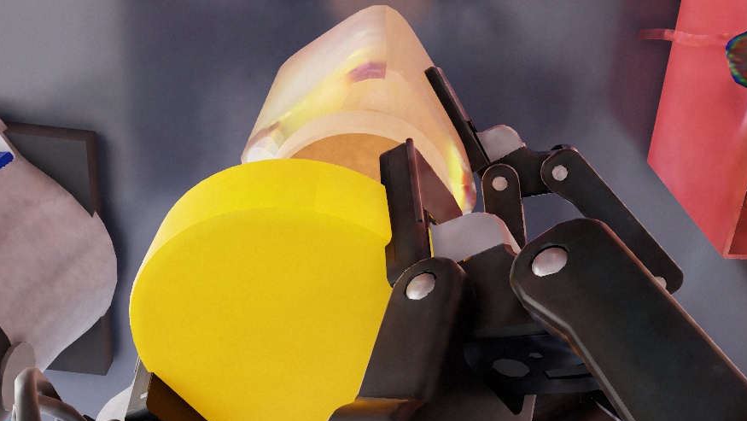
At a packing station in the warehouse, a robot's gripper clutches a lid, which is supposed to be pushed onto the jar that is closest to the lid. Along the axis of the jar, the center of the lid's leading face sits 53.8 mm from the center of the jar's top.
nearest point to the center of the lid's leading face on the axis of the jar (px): (347, 341)
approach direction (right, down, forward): [0.04, -0.49, 0.87]
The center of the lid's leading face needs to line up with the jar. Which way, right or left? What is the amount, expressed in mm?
11.2 mm right
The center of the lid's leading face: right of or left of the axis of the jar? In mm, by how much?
11.2 mm left
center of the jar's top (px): (357, 221)
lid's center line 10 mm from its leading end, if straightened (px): (293, 318)
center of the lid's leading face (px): (298, 289)
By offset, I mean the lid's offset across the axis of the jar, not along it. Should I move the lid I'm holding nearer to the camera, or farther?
I should move it farther.
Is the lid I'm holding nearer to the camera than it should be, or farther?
It's nearer than it should be.
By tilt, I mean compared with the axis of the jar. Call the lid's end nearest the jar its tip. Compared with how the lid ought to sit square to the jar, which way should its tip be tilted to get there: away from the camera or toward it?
Away from the camera
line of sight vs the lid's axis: 39 deg
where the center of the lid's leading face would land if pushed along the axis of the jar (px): (320, 178)
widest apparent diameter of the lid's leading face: 297 px
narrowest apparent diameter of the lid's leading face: 232 px
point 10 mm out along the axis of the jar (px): (355, 239)
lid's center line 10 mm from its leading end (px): (292, 322)
